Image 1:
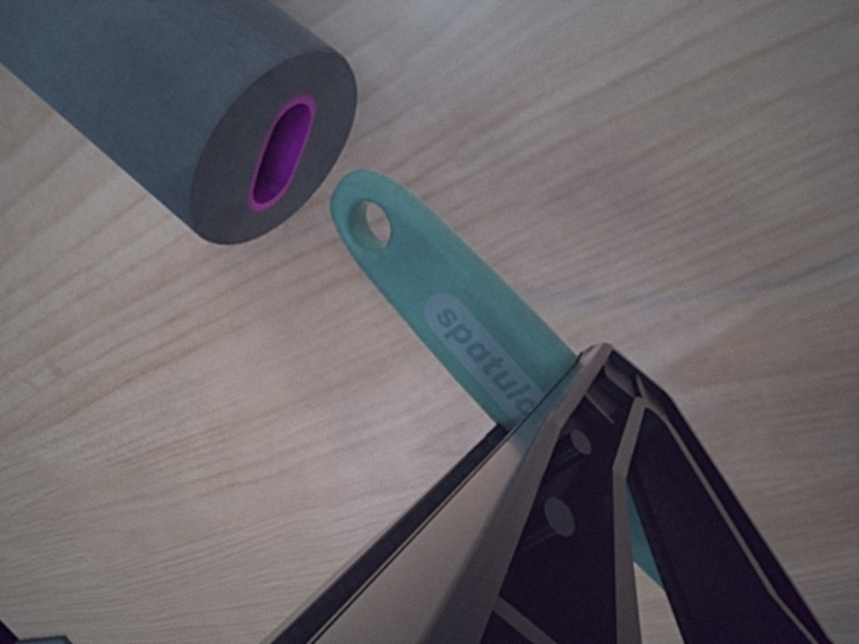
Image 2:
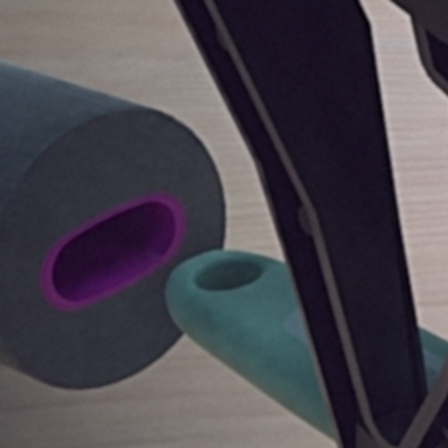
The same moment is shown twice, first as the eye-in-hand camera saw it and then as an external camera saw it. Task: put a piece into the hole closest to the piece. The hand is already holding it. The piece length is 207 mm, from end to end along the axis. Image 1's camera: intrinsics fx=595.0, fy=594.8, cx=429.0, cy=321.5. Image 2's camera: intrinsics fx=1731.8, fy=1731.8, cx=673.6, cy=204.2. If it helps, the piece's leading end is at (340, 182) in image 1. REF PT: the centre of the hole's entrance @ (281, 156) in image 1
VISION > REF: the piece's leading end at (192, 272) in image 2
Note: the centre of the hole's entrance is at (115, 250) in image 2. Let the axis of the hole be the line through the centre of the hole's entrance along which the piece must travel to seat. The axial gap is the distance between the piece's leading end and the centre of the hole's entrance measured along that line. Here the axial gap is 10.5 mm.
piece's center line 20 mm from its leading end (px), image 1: (431, 279)
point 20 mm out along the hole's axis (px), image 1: (378, 235)
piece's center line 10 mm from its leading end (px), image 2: (240, 300)
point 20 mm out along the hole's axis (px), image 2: (231, 294)
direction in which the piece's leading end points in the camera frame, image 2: [-0.72, -0.29, 0.63]
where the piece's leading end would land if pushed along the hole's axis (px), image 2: (133, 250)
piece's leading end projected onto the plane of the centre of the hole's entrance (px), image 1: (290, 142)
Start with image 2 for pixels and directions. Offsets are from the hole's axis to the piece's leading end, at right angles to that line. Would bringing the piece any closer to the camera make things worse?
No
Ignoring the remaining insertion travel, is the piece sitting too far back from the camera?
Yes.
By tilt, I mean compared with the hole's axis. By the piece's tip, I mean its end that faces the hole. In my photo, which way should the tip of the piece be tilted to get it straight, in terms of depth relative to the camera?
Toward the camera
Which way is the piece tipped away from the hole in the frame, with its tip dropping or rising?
rising
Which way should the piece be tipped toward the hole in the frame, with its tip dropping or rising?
dropping
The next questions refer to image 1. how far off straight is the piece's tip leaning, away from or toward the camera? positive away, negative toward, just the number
-5°
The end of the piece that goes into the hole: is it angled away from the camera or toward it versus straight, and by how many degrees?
Toward the camera, 5°
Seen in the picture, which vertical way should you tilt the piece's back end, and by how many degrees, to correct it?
Up, 8°
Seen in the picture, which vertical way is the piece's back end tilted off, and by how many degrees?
Down, 8°
